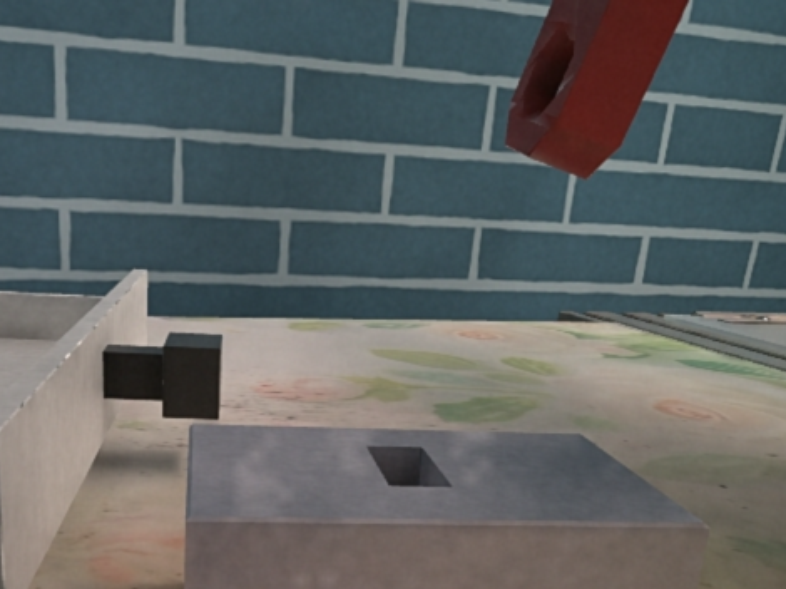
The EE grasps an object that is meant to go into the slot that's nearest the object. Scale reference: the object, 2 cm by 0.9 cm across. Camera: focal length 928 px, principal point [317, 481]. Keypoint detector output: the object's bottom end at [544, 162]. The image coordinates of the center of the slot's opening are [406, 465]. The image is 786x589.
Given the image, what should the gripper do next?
Tilt the object's upper end 17° left and 4° away from the camera, pivoting on its leading end. Shift the object 15 mm left and 10 mm away from the camera. Then slide it straight in.
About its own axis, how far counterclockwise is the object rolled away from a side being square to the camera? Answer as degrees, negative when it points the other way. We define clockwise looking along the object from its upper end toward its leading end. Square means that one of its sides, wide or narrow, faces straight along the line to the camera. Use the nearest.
21
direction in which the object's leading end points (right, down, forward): [-0.34, 0.85, 0.41]
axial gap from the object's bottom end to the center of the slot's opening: 47 mm
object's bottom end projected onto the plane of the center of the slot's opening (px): [501, 495]
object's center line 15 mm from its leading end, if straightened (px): [560, 38]
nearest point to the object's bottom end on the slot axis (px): [436, 157]
